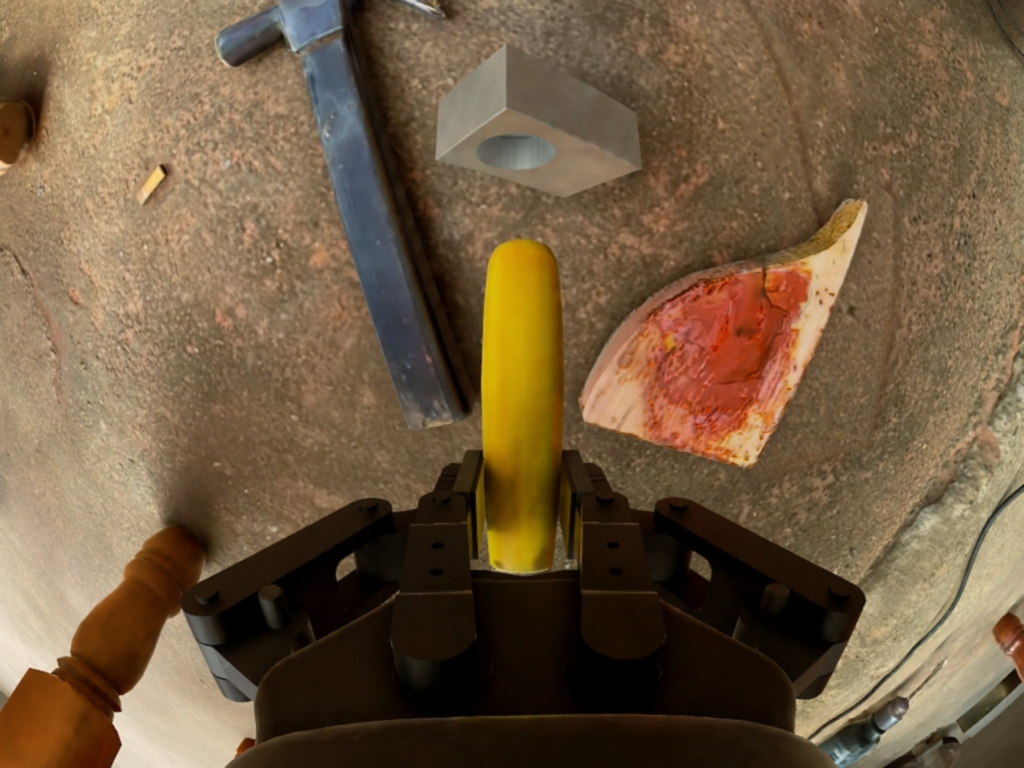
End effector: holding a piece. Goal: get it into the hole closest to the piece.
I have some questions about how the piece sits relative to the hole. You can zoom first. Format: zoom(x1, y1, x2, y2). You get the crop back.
zoom(170, 80, 680, 590)
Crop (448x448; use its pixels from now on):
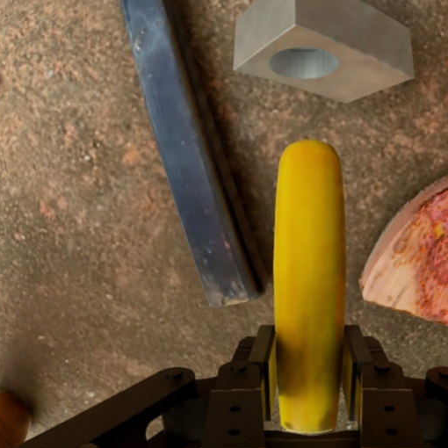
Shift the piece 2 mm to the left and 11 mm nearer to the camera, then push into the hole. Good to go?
Not yet. Swing the piece's tail end 9° further from the camera, pivoting on its leading end. Then make that move, and slide it straight in.
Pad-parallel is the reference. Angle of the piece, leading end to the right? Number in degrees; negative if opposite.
0
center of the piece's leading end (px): (310, 145)
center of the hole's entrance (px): (303, 64)
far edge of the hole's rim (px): (304, 78)
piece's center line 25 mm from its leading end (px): (310, 203)
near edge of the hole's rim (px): (303, 47)
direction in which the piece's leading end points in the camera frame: [0.01, -0.99, 0.14]
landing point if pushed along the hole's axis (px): (309, 75)
